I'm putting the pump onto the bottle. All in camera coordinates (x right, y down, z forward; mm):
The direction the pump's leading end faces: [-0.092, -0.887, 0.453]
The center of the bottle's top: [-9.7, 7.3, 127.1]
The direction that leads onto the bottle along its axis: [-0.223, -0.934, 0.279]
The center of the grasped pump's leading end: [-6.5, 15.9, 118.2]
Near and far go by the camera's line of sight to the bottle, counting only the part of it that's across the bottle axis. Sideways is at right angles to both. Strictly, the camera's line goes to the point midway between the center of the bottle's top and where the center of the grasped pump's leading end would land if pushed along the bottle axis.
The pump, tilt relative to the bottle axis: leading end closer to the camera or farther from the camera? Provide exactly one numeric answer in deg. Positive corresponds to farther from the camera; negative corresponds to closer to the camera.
10.3
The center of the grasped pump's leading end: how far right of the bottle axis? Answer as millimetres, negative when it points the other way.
0.5
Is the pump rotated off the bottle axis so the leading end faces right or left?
Right
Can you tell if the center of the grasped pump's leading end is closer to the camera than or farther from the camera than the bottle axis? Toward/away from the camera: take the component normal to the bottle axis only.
Closer
